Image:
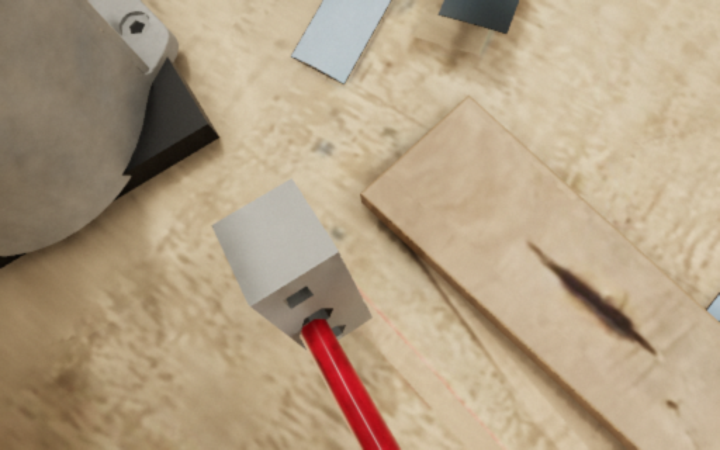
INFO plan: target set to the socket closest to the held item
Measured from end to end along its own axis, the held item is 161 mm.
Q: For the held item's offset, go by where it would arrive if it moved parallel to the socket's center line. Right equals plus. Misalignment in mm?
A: -2.7 mm
